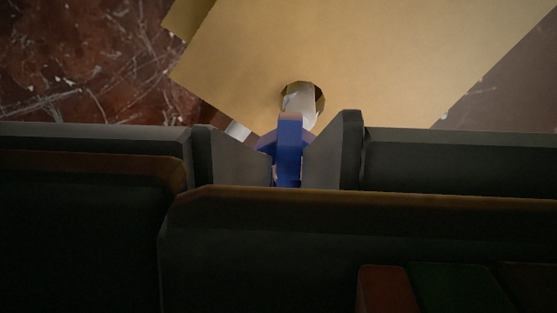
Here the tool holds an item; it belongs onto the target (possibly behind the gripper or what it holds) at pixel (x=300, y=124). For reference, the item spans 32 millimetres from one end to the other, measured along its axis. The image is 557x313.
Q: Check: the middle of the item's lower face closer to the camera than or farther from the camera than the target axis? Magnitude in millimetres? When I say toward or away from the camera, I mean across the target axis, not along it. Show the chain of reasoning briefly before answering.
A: Leading end at x=289, y=164, target at x=300, y=124
Gap along the axis ≈ 15.4 mm
Pushed straight on, it lands at x=291, y=136
Its miss has a component of 12.2 px farther from the camera
Scale that way ≈ 3.03 px/mm
Offset = 12.2 / 3.03 = 4.0 mm
Answer: farther, 4.0 mm
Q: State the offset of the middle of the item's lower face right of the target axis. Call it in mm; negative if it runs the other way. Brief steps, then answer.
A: Leading end at x=289, y=164, target at x=300, y=124
Gap along the axis ≈ 15.4 mm
Pushed straight on, it lands at x=291, y=136
Its miss has a component of 8.8 px left
Scale that way ≈ 3.45 px/mm
Offset = 8.8 / 3.45 = 2.6 mm
Answer: -2.6
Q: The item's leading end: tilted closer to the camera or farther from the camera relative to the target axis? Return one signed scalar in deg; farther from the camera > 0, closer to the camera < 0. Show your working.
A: If it were straight, the item would be seen about 32° from end-on
It's seen about 19° from end-on
Its rear end leans 32 - 19 = 13° closer to the camera, so its leading end points farther from the camera
Answer: 13
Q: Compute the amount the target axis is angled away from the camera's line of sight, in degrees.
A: 28°
